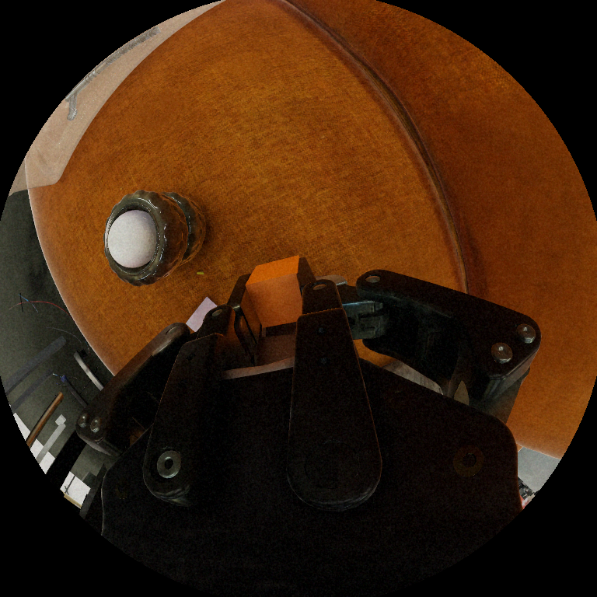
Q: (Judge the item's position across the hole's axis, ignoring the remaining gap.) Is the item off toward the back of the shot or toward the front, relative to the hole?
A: Toward the front

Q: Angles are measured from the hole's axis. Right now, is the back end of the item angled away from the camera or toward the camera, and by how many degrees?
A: Away from the camera, 10 degrees

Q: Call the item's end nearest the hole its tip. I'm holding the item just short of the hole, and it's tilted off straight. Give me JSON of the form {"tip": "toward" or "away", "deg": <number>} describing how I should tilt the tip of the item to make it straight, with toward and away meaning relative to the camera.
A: {"tip": "away", "deg": 10}

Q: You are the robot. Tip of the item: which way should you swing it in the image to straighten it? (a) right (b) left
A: b

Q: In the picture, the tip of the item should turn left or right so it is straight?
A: left

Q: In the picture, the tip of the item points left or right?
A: right

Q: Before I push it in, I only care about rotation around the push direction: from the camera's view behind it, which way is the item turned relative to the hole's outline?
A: Clockwise
